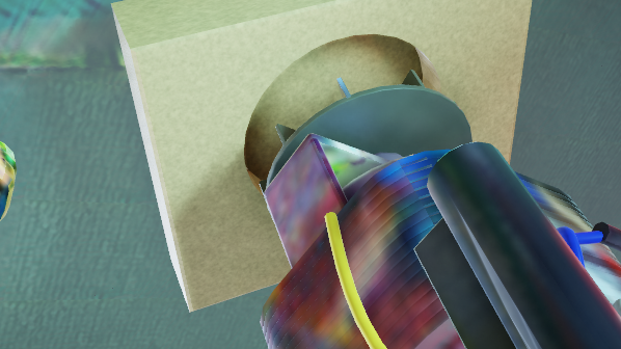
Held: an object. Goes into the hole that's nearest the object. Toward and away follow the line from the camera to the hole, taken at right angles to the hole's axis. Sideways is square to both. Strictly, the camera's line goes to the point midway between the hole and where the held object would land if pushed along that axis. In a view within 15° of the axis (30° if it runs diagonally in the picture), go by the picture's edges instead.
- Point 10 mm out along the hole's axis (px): (359, 149)

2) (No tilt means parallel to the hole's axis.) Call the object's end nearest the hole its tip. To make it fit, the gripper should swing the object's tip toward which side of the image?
Left

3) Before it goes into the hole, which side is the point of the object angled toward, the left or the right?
It's angled toward the right.

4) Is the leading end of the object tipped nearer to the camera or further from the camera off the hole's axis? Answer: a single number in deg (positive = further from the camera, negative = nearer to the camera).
-3
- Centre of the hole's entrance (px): (346, 130)
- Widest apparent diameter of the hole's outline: 215 px
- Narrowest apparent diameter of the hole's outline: 158 px
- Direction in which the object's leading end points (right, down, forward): [-0.30, -0.66, 0.68]
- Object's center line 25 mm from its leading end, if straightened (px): (396, 203)
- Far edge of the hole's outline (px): (389, 189)
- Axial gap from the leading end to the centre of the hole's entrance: 6 mm

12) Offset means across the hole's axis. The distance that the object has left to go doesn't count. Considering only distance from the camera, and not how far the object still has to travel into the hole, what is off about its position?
It is too far from the camera
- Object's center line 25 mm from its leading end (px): (390, 211)
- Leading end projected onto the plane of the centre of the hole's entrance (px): (352, 142)
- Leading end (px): (361, 154)
